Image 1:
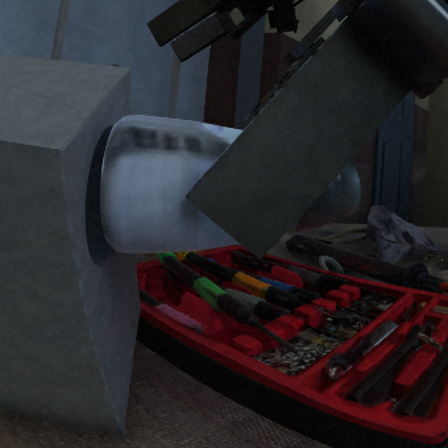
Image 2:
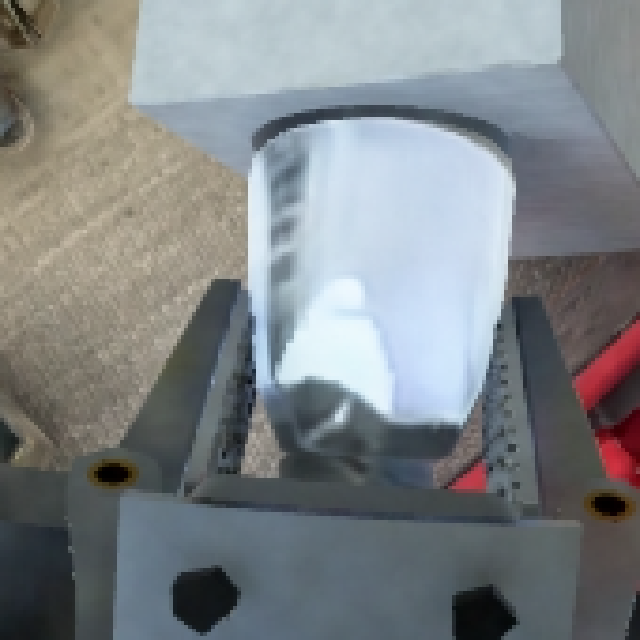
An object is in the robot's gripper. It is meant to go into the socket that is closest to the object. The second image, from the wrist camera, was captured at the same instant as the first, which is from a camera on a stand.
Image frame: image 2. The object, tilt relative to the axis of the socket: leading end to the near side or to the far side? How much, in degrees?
Far side, 1°
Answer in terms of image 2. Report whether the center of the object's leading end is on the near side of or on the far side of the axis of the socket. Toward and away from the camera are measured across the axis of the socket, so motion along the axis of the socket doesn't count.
Near side
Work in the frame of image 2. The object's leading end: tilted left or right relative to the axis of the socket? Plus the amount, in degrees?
0°
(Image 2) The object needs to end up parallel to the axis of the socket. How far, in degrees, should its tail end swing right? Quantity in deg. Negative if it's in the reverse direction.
0
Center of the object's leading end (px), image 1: [116, 181]
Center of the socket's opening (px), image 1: [106, 195]
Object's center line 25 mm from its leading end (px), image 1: [199, 188]
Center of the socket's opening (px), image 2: [381, 147]
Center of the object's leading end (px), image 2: [381, 155]
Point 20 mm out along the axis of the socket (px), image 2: [376, 262]
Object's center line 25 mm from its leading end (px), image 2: [375, 303]
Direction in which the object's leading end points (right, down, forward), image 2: [0.06, -0.90, 0.43]
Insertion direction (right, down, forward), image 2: [0.06, -0.91, 0.42]
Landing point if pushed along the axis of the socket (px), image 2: [382, 138]
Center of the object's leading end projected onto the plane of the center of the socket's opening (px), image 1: [106, 180]
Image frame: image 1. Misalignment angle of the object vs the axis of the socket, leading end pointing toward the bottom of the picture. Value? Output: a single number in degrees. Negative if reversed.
1
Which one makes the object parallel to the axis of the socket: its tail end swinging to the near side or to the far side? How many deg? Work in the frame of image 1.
0°
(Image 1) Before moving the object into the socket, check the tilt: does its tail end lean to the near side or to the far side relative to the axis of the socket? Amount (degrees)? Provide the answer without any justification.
0°
